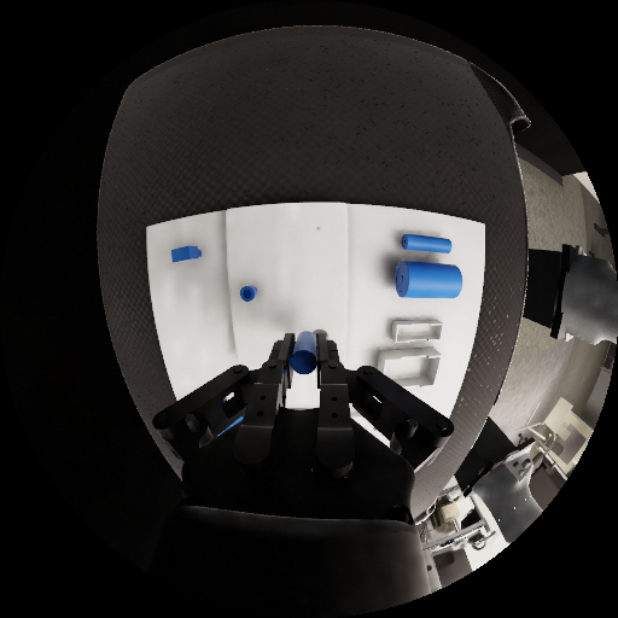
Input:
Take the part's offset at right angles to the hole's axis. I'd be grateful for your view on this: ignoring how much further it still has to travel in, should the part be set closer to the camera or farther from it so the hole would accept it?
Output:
farther
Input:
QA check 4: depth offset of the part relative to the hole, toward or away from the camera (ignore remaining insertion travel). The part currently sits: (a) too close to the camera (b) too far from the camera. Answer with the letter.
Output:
a
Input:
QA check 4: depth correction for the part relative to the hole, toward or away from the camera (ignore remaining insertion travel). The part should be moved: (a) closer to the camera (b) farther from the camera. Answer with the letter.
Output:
b
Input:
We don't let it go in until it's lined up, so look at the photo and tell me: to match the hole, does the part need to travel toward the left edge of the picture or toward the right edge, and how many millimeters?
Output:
Toward the right edge, 11 mm
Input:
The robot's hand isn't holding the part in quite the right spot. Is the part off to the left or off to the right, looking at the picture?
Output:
It's off to the left.
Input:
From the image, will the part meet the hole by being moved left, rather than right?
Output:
No
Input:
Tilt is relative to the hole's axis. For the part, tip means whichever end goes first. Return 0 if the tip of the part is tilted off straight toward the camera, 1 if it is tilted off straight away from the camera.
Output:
1
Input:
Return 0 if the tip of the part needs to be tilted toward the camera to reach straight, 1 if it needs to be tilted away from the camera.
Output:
0
